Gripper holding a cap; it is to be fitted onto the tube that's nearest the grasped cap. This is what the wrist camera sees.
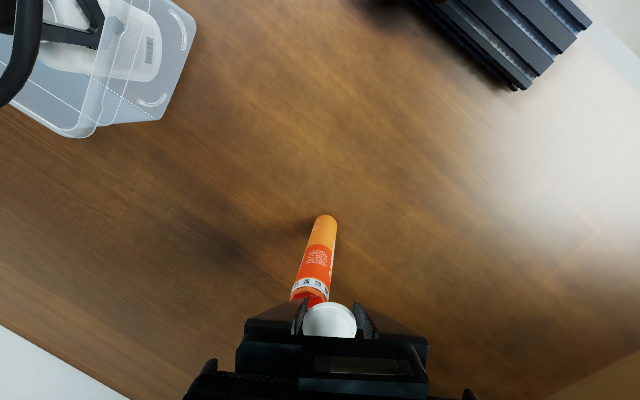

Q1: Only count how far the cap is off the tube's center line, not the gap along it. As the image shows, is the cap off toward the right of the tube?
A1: Yes
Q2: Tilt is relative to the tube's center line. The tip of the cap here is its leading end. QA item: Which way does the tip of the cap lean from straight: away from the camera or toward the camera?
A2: The tip leans 3° away from the camera.
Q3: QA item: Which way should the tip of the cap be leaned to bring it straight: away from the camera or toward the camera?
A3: The tip should be leaned 3° toward the camera.
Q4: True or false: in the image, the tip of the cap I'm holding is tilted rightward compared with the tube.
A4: False
